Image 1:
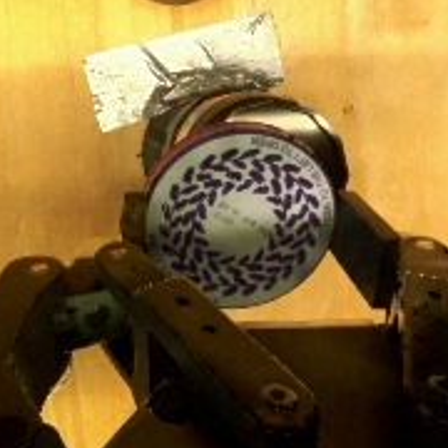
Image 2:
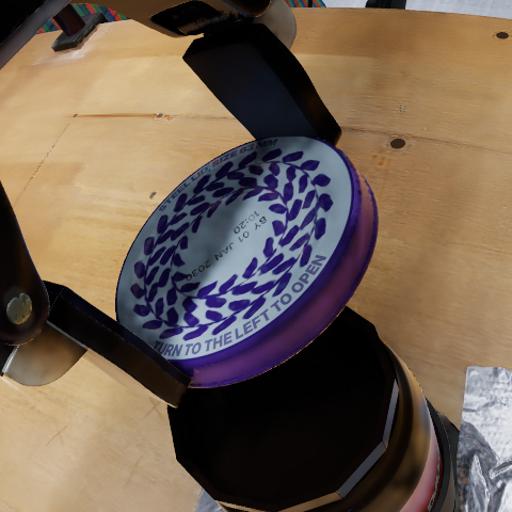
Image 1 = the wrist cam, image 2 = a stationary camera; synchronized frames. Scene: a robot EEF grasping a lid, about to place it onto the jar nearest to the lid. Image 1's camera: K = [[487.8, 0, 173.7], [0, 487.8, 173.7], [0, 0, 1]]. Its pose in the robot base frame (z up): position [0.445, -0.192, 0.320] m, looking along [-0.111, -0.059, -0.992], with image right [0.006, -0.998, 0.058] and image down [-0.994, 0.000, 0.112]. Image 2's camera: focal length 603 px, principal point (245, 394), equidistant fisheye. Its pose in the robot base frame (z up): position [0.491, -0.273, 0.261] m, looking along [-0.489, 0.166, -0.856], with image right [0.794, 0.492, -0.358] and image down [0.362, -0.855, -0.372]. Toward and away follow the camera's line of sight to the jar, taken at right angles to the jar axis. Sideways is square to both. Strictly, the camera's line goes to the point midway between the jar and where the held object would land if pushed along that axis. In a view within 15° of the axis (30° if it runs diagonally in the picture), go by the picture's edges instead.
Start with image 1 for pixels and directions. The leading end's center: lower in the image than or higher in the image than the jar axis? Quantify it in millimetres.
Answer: Lower, 10.1 mm

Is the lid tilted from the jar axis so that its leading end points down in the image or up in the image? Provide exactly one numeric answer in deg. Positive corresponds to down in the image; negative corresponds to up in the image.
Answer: -13

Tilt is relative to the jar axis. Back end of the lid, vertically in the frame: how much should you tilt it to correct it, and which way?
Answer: 13°, up

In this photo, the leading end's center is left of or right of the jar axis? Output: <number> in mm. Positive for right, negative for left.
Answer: -20.6
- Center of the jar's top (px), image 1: (275, 176)
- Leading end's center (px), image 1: (235, 214)
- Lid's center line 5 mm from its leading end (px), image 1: (238, 220)
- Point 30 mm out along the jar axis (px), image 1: (298, 186)
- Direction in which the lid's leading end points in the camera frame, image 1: [-0.07, -0.33, 0.94]
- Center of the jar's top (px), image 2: (274, 393)
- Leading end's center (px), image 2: (245, 260)
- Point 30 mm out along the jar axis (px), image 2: (228, 339)
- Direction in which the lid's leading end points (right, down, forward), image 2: [0.54, 0.43, 0.73]
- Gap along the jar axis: 25.6 mm
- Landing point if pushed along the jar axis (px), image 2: (280, 313)
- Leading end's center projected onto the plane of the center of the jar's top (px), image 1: (223, 202)

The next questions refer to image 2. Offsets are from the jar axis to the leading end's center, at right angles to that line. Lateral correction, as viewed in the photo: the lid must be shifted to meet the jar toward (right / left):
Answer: Left
